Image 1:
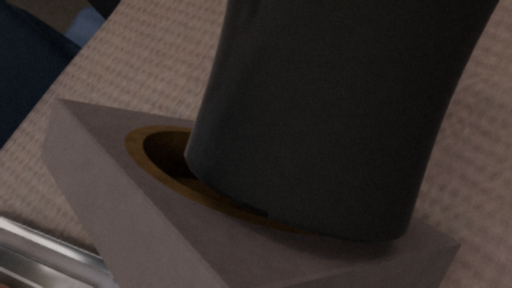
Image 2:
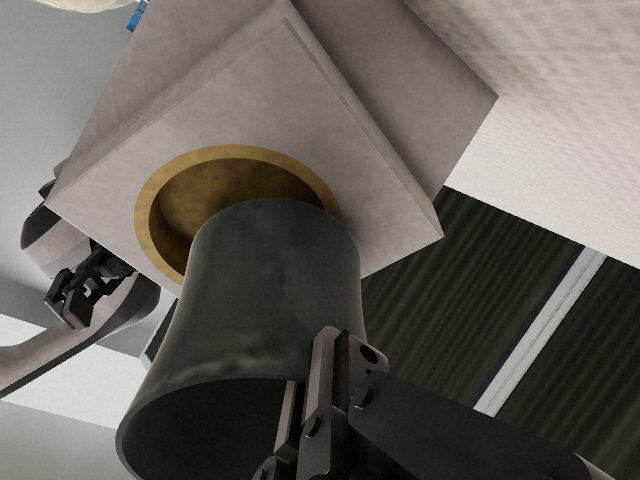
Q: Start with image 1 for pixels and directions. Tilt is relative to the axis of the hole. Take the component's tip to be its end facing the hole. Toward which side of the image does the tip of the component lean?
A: Right
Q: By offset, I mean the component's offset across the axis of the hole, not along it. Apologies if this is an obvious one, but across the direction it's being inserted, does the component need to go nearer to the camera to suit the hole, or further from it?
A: further
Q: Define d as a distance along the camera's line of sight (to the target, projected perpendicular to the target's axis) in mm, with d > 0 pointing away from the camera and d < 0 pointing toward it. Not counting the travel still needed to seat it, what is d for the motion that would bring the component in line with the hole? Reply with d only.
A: 13.1
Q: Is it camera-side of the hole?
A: Yes.
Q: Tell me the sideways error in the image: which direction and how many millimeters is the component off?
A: Right, 19.1 mm
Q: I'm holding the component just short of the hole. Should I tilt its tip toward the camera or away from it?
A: Away from the camera.
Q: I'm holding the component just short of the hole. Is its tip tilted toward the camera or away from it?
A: Toward the camera.
